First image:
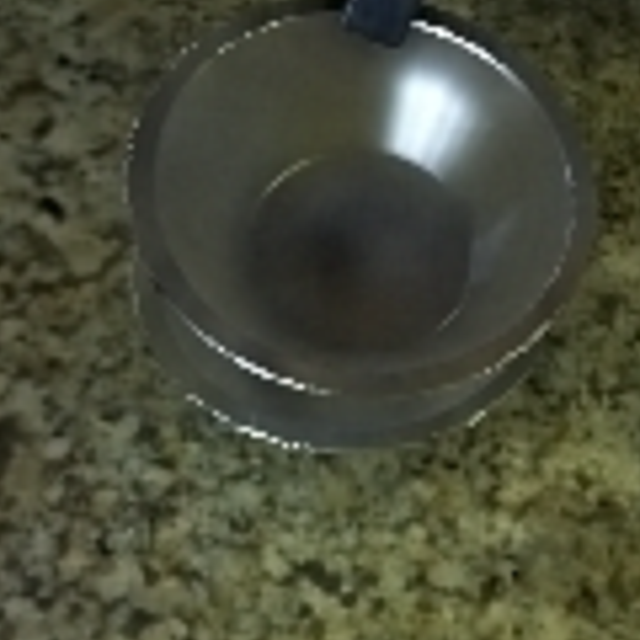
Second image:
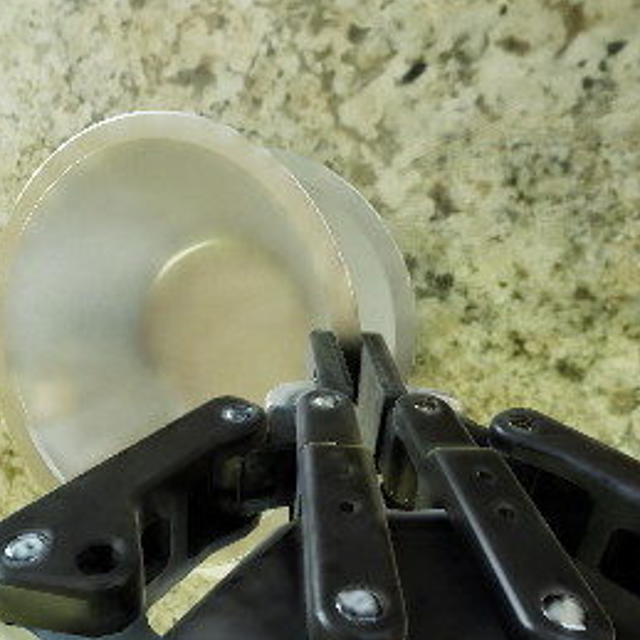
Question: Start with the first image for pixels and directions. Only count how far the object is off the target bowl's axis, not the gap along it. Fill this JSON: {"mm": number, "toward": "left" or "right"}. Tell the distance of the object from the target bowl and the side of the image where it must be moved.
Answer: {"mm": 1.5, "toward": "left"}
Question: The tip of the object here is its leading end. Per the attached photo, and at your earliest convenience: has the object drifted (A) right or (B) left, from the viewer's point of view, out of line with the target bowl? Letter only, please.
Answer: A
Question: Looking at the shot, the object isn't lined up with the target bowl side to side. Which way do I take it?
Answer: Left
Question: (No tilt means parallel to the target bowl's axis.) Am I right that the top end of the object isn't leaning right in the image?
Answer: No
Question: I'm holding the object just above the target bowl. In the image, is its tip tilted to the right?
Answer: No
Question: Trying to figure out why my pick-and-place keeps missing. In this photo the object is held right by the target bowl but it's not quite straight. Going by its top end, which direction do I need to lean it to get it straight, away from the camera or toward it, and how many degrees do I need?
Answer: Away from the camera, 9°
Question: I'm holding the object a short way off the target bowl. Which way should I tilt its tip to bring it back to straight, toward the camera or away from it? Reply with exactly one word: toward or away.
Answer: toward
